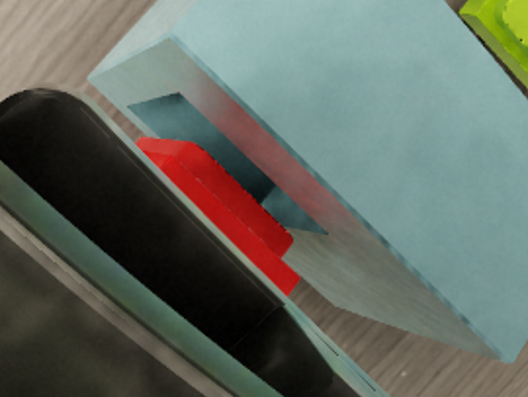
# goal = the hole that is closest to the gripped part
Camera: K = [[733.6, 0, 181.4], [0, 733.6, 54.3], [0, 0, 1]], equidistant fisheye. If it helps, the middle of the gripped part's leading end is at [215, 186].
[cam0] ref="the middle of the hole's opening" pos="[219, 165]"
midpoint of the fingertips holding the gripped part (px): [96, 318]
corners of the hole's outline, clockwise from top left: [125, 106], [178, 91], [330, 235], [248, 219]
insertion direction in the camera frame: [0.63, -0.71, 0.30]
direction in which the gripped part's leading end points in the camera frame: [0.62, -0.71, 0.33]
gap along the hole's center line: 3 mm
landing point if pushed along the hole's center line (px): [225, 174]

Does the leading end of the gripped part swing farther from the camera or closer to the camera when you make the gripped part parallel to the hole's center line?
closer

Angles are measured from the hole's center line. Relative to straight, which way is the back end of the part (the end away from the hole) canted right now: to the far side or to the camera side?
Camera side

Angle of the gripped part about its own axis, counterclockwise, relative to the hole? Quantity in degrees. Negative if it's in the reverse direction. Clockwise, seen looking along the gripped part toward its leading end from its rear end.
-7.0

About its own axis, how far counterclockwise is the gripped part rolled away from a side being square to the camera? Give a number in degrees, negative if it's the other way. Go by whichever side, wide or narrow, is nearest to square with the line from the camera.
-24.2
